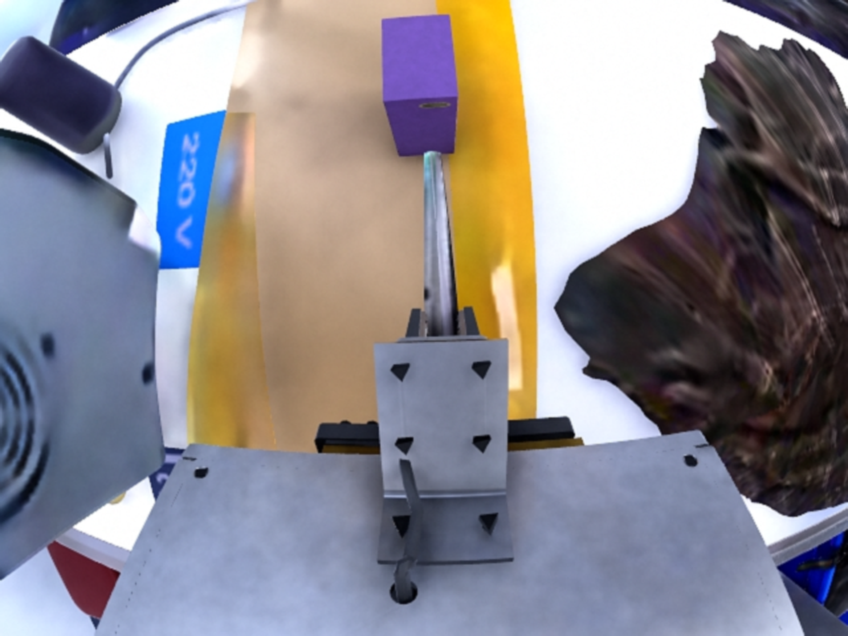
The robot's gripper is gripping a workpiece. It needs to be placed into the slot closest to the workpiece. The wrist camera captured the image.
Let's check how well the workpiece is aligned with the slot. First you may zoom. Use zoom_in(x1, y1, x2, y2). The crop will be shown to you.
zoom_in(370, 90, 560, 280)
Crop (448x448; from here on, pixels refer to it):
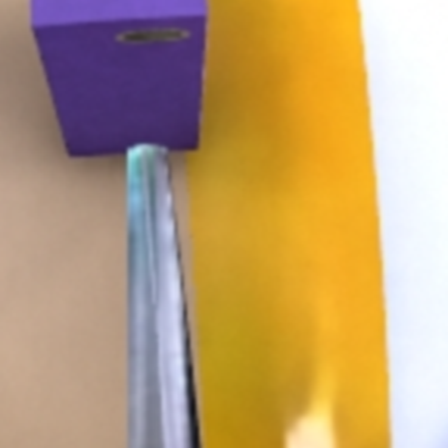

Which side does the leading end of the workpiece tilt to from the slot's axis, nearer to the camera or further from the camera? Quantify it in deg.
5 degrees nearer

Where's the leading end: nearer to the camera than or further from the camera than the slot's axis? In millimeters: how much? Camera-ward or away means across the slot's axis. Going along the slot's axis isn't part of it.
0.2 mm further

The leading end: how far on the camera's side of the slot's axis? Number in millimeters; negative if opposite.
-0.2

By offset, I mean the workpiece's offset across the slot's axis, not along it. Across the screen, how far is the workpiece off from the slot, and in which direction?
2.7 mm to the left

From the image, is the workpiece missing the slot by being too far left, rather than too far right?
Yes

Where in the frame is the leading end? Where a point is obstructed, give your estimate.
[146, 145]

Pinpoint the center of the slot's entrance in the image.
[153, 35]

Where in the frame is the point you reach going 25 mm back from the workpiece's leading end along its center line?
[154, 268]

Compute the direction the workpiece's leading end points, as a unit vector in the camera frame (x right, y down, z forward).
[-0.05, -0.99, -0.09]

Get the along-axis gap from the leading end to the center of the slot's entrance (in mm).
24.8

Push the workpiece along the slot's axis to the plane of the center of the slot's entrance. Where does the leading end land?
[140, 37]

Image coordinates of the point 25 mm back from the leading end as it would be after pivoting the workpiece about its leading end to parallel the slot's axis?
[154, 265]
